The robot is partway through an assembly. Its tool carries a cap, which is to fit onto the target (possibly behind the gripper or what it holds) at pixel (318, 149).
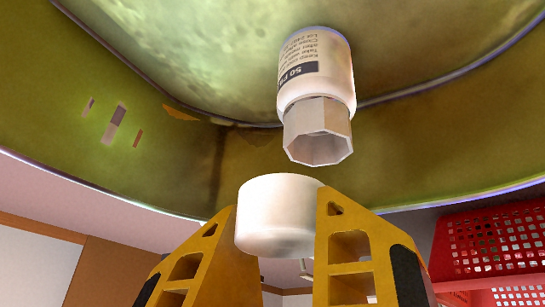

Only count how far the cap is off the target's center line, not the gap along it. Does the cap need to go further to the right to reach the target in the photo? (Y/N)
Y
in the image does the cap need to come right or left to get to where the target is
right
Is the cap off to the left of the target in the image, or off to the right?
It's off to the left.
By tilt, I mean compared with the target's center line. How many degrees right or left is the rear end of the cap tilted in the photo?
2° right.
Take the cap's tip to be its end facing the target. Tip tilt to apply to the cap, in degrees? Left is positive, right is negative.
-2°
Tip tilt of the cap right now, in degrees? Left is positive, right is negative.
+2°
